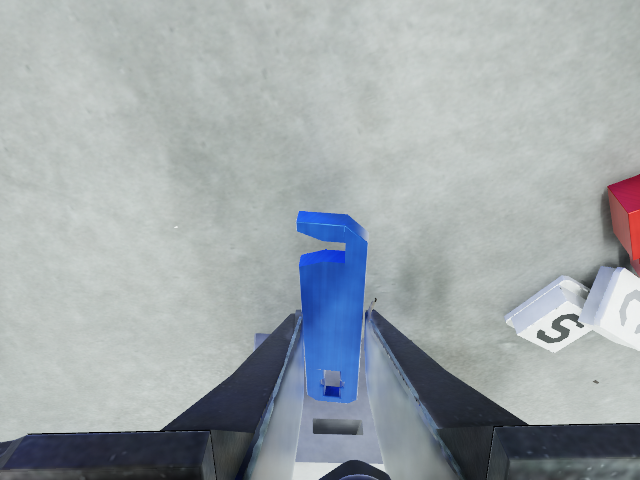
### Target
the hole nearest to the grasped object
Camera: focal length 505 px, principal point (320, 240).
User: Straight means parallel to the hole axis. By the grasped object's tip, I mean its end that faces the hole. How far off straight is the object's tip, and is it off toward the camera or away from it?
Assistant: 3°, away from the camera
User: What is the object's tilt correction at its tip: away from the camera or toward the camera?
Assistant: The tip needs 3° toward the camera.
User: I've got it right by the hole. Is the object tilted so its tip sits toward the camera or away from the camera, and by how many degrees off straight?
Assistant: Tip away from the camera, 3°
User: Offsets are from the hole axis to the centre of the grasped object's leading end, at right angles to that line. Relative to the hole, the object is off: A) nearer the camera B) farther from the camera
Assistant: A
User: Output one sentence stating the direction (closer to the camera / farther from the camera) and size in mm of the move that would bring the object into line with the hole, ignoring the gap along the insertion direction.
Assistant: Move it 1.1 mm farther from the camera.
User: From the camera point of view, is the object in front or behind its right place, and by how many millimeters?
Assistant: In front, 1.1 mm
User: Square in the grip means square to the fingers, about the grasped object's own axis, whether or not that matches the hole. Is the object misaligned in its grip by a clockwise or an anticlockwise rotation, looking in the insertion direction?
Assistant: Clockwise
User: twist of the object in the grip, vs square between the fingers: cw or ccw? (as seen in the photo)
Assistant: cw
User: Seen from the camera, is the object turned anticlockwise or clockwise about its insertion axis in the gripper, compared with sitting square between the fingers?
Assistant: Clockwise
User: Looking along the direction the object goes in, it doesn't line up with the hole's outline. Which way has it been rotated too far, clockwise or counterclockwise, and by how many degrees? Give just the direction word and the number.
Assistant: clockwise 9
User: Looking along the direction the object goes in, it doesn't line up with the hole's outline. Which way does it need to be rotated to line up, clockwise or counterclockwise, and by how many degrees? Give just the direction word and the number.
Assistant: counterclockwise 9
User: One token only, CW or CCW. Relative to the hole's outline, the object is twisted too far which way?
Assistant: CW
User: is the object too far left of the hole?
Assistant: yes
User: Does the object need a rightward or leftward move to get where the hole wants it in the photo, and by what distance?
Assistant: Rightward, 4.2 mm
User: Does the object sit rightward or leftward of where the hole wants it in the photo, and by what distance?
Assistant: Leftward, 4.2 mm
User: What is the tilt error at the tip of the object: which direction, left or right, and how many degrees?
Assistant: Right, 6°
